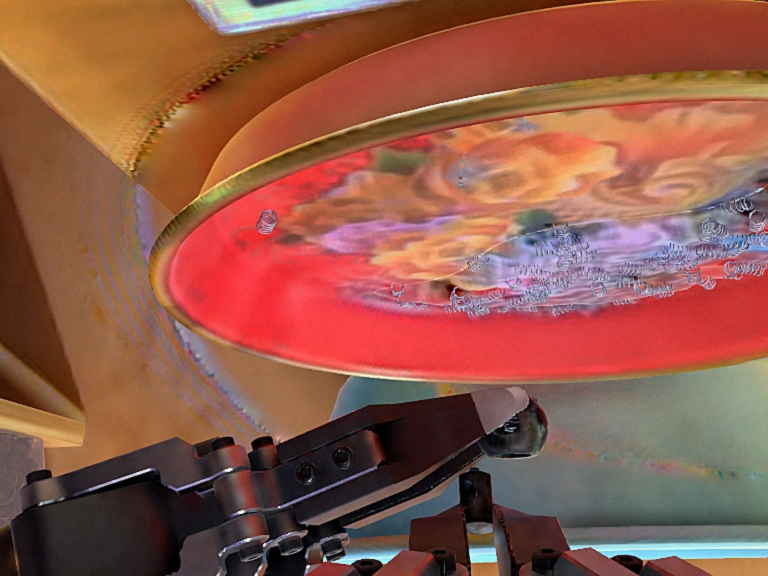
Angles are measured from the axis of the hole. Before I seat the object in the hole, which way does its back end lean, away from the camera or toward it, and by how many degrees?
Toward the camera, by 16 degrees.

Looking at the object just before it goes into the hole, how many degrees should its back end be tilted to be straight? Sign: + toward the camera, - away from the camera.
-16°

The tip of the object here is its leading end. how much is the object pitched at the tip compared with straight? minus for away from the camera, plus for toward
-16°

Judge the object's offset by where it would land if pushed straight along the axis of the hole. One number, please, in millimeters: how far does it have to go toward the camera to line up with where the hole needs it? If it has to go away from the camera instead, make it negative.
+8.4 mm

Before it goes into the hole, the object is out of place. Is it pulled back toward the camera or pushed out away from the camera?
Pushed out

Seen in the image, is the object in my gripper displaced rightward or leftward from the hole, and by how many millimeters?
Leftward, 9.8 mm
